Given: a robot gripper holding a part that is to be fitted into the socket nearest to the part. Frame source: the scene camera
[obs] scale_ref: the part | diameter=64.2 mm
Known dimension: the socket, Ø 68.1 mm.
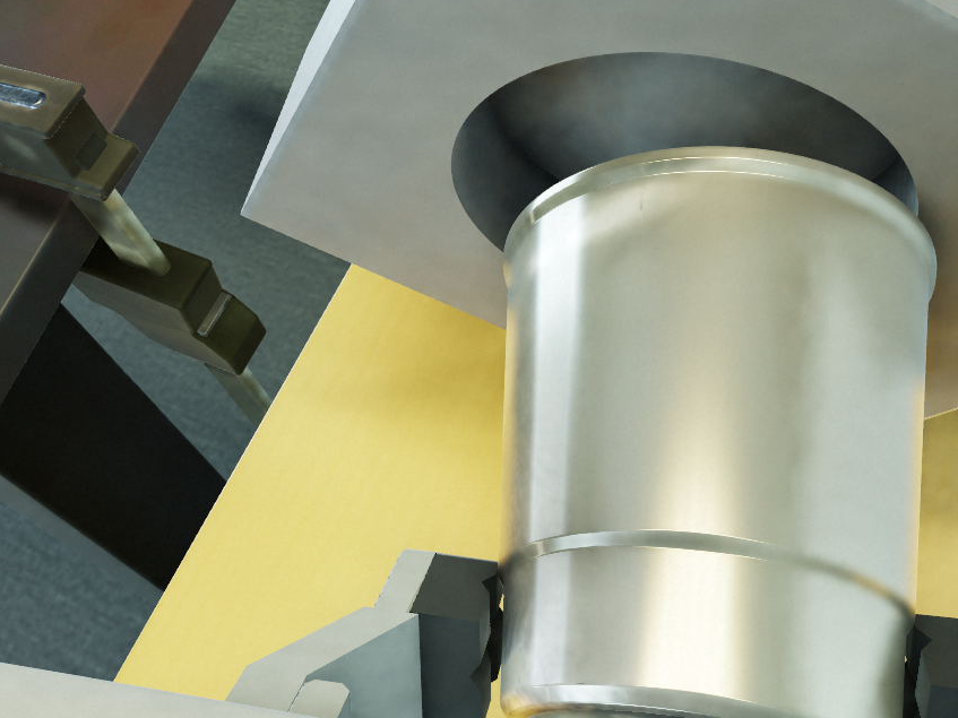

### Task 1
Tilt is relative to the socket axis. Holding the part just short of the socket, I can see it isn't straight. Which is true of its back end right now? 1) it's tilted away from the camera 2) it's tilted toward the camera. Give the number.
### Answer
2

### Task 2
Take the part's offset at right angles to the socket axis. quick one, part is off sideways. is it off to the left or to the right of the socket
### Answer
to the right

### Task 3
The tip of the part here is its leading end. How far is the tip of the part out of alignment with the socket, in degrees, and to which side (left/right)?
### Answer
6 degrees, left

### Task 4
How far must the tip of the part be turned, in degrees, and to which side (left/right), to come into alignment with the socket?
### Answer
6 degrees, right

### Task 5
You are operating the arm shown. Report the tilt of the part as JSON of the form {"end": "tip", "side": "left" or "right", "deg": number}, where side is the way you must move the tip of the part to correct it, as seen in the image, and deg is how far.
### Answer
{"end": "tip", "side": "right", "deg": 6}

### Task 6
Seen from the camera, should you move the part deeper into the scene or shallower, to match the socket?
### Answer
Shallower

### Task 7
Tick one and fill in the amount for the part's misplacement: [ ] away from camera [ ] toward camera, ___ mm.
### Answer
Away from camera, 11 mm
